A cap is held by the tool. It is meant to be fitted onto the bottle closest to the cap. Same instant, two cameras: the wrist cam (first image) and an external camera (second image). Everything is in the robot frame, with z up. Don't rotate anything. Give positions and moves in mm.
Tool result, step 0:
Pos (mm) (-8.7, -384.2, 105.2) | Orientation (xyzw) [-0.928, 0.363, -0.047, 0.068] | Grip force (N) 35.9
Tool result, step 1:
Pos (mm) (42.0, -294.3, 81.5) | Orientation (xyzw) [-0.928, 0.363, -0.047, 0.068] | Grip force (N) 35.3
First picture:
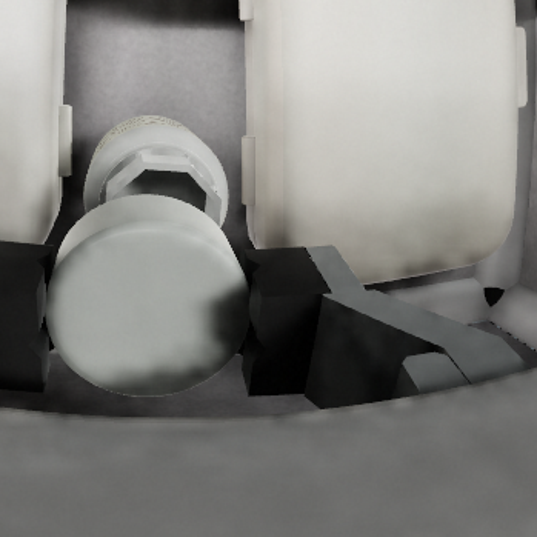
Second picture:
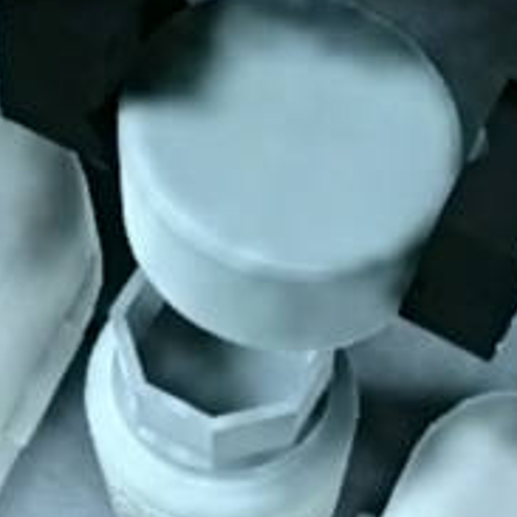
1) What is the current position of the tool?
(42.0, -294.3, 81.5)

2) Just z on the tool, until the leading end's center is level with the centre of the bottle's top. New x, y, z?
(42.0, -294.3, 61.9)
